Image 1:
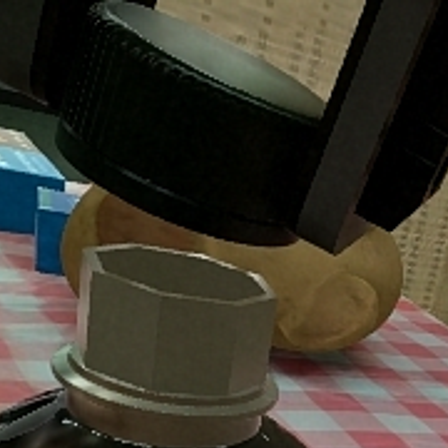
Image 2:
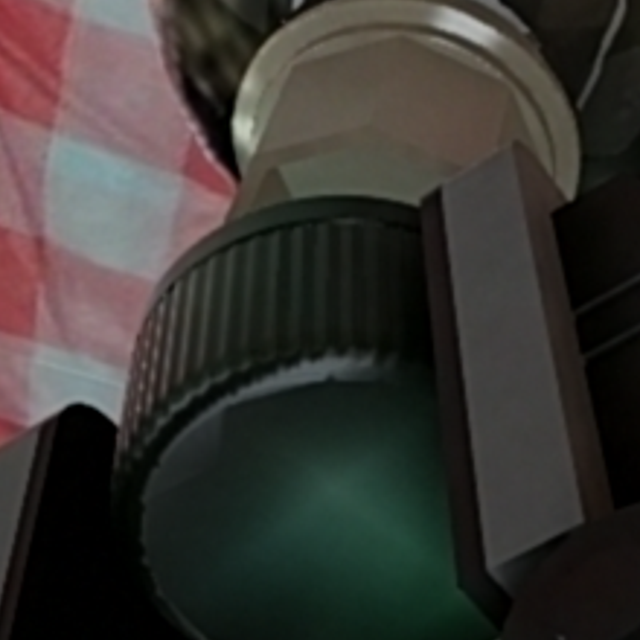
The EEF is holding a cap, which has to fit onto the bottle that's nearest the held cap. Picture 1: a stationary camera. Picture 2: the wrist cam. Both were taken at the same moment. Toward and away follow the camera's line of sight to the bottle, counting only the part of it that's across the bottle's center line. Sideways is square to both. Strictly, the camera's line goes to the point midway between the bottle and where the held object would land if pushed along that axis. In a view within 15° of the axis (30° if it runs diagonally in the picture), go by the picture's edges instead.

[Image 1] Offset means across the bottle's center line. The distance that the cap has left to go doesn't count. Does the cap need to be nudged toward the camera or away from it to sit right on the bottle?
Away from it
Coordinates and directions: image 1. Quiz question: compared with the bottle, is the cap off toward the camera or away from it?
Toward it
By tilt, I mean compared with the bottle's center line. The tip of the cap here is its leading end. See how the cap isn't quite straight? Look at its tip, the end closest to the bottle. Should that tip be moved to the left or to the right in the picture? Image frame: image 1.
Right
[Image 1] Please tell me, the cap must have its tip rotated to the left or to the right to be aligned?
To the right.
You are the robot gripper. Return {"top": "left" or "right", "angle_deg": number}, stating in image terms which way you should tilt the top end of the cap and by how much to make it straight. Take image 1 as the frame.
{"top": "left", "angle_deg": 9}
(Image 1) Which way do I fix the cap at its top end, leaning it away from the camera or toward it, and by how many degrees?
Away from the camera, 8°
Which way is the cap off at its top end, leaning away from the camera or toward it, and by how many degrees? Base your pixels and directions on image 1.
Toward the camera, 8°
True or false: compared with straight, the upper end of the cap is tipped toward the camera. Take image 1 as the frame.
True
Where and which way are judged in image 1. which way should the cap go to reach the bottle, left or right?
right
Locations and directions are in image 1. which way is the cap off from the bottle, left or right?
left
